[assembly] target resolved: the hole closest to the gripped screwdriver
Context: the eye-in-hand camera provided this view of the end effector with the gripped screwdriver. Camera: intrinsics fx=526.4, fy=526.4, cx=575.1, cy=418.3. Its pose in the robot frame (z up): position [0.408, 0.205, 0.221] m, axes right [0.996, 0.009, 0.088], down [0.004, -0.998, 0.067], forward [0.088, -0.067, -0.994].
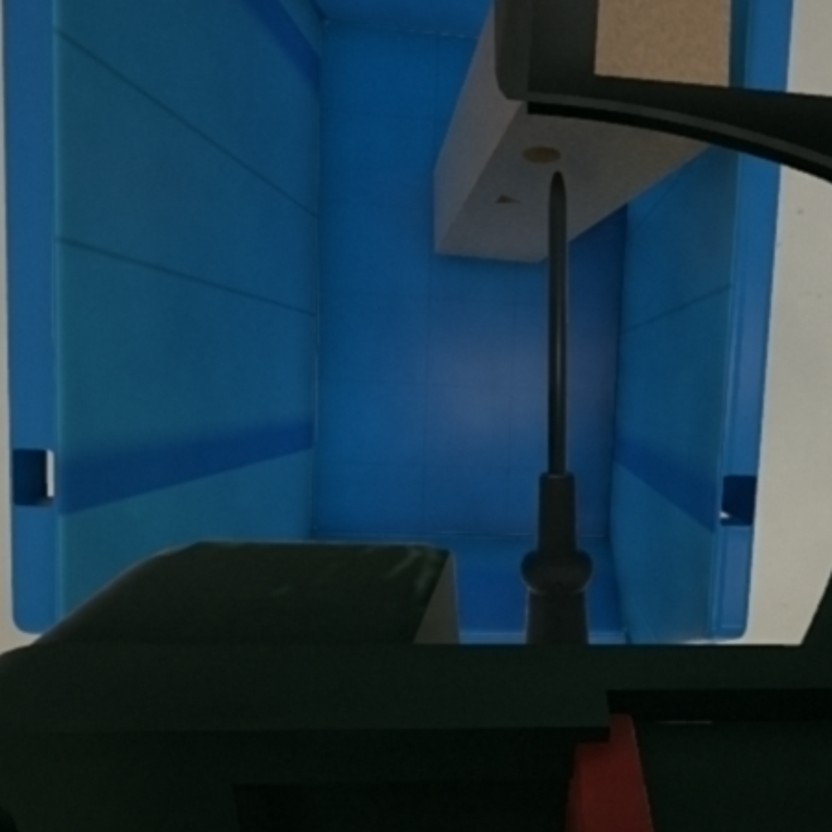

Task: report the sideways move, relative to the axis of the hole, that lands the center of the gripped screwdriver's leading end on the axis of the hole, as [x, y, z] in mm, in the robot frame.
[-3.4, 0.0, -1.7]

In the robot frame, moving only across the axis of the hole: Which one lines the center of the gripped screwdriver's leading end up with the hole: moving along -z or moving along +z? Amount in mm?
-z, 1.7 mm

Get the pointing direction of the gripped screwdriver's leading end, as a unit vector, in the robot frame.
[-0.01, 1.00, 0.01]

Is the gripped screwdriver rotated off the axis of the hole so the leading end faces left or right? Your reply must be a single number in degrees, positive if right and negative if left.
0

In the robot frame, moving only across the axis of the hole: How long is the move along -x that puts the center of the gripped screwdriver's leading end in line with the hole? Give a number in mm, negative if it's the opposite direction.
3.4

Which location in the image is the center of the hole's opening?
(541, 155)

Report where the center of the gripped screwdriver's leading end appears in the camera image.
(557, 171)

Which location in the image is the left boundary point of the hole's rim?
(521, 154)

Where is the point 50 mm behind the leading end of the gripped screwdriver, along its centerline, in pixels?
(557, 408)

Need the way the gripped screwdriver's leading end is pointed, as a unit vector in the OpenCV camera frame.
[0.00, -1.00, -0.08]

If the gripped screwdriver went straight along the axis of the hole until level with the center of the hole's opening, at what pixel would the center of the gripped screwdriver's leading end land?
(557, 152)
